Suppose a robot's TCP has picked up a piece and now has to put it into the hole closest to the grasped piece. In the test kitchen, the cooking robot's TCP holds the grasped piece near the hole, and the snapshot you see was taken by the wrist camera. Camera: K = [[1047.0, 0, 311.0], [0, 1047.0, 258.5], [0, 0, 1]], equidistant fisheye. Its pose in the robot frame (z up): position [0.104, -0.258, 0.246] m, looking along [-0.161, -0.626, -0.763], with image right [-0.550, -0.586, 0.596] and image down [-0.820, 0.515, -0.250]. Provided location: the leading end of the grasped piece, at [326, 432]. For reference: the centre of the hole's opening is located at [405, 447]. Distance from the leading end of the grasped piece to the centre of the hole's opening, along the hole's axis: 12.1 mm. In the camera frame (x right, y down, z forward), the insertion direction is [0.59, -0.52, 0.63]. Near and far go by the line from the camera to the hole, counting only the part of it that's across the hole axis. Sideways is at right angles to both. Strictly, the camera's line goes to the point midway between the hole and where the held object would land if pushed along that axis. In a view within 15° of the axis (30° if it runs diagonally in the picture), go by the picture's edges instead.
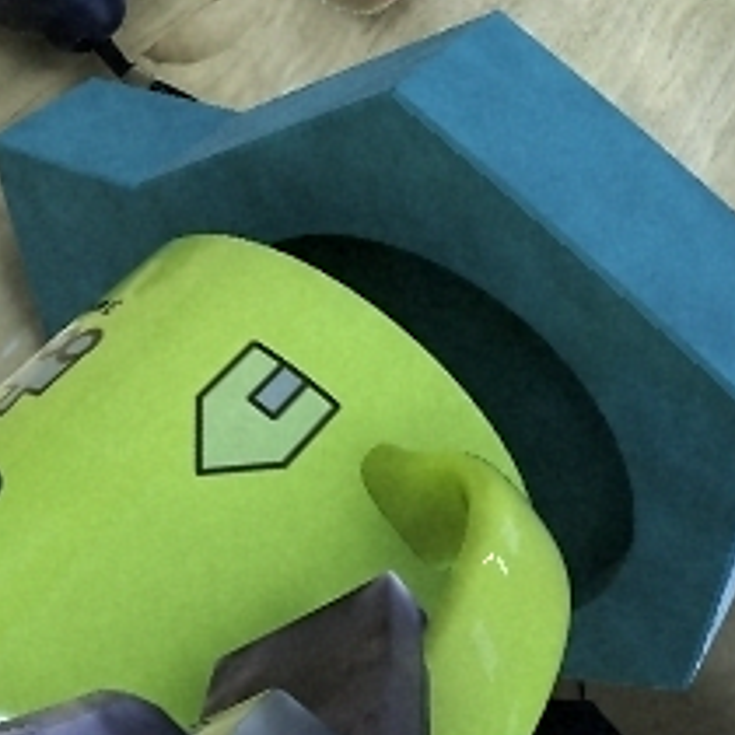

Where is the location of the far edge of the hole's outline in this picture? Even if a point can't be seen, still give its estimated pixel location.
[322, 531]
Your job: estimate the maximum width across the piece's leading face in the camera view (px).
493 px
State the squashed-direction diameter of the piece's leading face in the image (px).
217 px
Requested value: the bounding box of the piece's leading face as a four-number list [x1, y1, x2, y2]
[145, 229, 539, 597]
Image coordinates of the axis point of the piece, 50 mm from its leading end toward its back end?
[126, 646]
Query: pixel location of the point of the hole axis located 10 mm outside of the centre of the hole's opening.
[375, 483]
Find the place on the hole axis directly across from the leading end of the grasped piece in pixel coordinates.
[368, 490]
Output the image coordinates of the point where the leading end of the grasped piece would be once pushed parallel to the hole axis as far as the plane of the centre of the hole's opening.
[365, 390]
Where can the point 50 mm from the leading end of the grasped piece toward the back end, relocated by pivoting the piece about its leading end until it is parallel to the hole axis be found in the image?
[129, 635]
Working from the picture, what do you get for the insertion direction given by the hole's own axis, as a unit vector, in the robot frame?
[0.00, -1.00, 0.00]
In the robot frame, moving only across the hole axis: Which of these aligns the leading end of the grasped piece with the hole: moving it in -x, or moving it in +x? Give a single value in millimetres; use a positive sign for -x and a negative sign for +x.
13
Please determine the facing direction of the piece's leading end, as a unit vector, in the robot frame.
[0.06, -0.99, 0.12]
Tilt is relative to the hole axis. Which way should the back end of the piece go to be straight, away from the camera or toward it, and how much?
Toward the camera, 8 degrees.
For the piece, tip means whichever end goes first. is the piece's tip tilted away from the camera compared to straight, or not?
no
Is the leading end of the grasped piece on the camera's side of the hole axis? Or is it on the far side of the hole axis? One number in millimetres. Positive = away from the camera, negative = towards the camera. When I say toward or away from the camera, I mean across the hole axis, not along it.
-5
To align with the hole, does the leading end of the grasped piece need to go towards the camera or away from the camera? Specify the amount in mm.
away, 5 mm
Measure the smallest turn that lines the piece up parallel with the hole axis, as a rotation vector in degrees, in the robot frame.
[7, 0, -4]
